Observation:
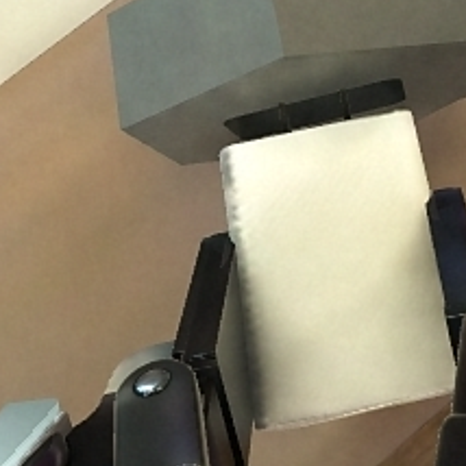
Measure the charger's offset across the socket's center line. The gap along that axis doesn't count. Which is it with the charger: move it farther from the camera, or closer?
Move it farther from the camera, 12.4 mm.
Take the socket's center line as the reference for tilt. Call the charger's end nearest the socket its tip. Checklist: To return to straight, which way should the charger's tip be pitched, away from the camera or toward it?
The tip should be pitched 4° toward the camera.
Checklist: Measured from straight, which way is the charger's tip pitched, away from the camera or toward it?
The tip is pitched 4° away from the camera.
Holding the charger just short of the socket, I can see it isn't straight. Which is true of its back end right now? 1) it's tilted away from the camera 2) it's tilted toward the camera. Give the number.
2
